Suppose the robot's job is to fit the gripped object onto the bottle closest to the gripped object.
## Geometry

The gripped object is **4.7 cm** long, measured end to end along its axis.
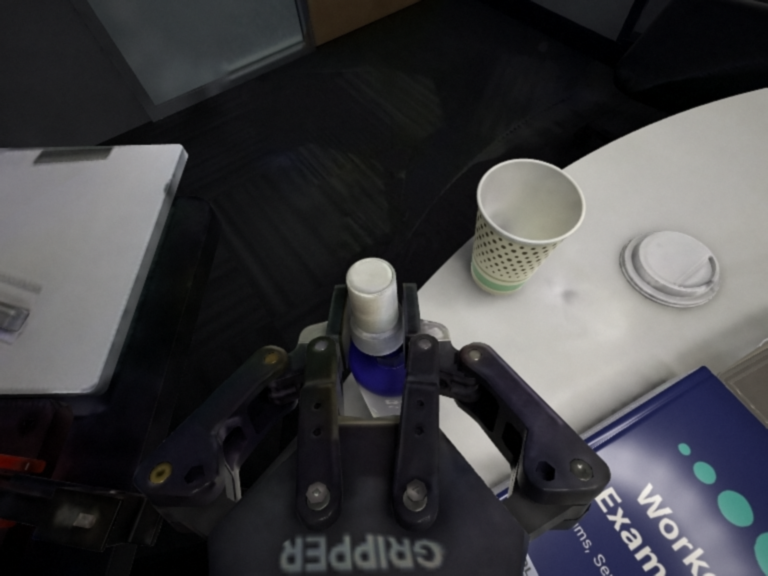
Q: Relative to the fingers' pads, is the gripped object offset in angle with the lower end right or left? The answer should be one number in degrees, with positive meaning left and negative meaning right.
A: -1

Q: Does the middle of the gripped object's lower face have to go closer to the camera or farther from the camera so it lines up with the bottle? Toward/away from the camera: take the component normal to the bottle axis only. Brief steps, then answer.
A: Lower end at (378, 331), bottle at (389, 340)
Gap along the axis ≈ 8.8 mm
Pushed straight on, it lands at (379, 337)
Its miss has a component of 4.2 px farther from the camera
Scale that way ≈ 1.72 px/mm
Offset = 4.2 / 1.72 = 2.4 mm
So: closer

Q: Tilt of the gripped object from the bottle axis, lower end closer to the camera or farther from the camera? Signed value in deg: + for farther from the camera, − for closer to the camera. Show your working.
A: Lower end at (378, 331)
30 mm back along its center line: (374, 298)
If it were straight, that would be at (374, 306)
The difference has a component of 8.2 px farther from the camera
At about 1.94 px/mm, that's 8.2 / 1.94 = 4.2 mm
Its top leans asin(4.2 / 30) = 8° that way, so its lower end points closer to the camera
So: -8

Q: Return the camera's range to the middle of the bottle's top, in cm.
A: 20.1 cm

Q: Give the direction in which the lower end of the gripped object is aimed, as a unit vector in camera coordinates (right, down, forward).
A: [0.06, 0.60, 0.80]
